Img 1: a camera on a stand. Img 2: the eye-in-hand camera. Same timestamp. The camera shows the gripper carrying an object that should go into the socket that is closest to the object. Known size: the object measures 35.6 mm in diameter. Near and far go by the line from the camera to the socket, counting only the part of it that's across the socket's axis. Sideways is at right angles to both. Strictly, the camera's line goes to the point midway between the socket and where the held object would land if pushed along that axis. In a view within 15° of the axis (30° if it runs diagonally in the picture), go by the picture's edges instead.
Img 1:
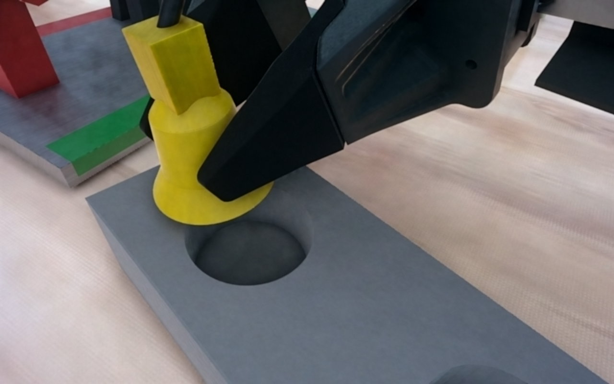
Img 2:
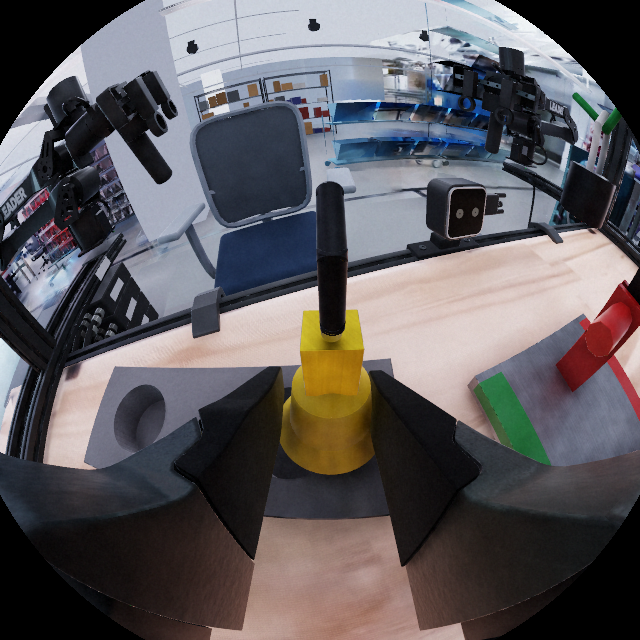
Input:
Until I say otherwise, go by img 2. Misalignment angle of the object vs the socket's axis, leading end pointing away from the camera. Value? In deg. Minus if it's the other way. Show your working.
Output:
Leading end at [331, 423]
50 mm back along its center line: [331, 299]
If it were straight, that would be at [307, 328]
The difference has a component of 19.1 px away from the camera
At about 4.5 px/mm, that's 19.1 / 4.5 = 4.2 mm
Its top leans asin(4.2 / 50) = 5° that way, so its leading end points towards the camera
Answer: -5
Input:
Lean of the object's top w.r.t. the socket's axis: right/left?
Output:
Right
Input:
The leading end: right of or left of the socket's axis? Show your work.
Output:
Leading end at [331, 423], socket at [288, 430]
Gap along the axis ≈ 8.9 mm
Pushed straight in, it lands at [332, 430]
Its miss has a component of 38.8 px right
Scale that way ≈ 2.72 px/mm
Offset = 38.8 / 2.72 = 14.3 mm
Answer: Right
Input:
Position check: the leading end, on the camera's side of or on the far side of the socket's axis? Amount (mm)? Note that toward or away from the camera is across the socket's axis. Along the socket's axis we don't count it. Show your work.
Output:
Img 2: leading end at [331, 423], socket at [288, 430]
Img 1: leading end at [215, 176], socket at [250, 228]
Let g be the gap along the axis, d the offset away from img 2's camera, and s the offset to the right in img 2
s ≈ 14.3 mm
In img 2 it looks -6.8 mm out along the axis: 0.35 g + 0.91 d - 0.2 s = -6.8
In img 1 it looks 15.7 mm out along the axis: 0.63 g - 0.71 d + 0.32 s = 15.7
Solving: g = 8.9 mm, d = -7.8 mm
Answer: Camera's side, 7.8 mm
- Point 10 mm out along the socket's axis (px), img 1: [250, 205]
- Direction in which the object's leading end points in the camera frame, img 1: [0.06, 0.67, 0.74]
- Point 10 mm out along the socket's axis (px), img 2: [282, 422]
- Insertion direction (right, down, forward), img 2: [0.11, 0.65, 0.75]
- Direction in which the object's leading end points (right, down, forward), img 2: [0.03, 0.76, 0.65]
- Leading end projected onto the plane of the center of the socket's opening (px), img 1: [218, 197]
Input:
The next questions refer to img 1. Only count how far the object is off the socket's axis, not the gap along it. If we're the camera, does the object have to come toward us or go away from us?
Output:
toward us
